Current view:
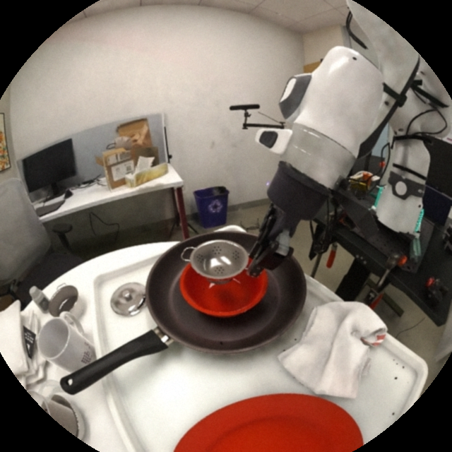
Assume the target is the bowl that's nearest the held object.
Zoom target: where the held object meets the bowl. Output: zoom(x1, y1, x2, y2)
zoom(160, 220, 300, 360)
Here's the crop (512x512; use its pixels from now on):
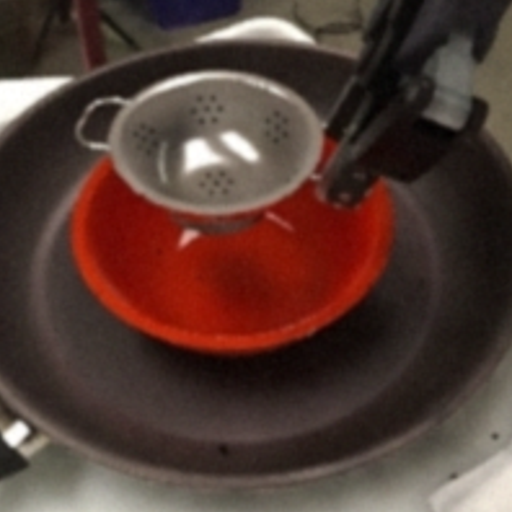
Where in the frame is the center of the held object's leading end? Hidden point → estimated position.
(217, 192)
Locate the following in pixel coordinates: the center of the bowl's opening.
(232, 209)
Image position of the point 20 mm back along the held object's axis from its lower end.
(216, 164)
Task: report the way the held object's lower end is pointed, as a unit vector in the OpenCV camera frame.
[0.00, 0.85, 0.52]
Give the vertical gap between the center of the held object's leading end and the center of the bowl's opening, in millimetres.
3.9
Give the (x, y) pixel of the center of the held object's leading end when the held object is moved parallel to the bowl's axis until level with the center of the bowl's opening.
(217, 197)
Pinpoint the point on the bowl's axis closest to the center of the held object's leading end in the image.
(231, 204)
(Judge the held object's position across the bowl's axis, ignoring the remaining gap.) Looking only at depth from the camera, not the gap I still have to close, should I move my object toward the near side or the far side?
Toward the near side.
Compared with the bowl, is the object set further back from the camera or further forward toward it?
Further back
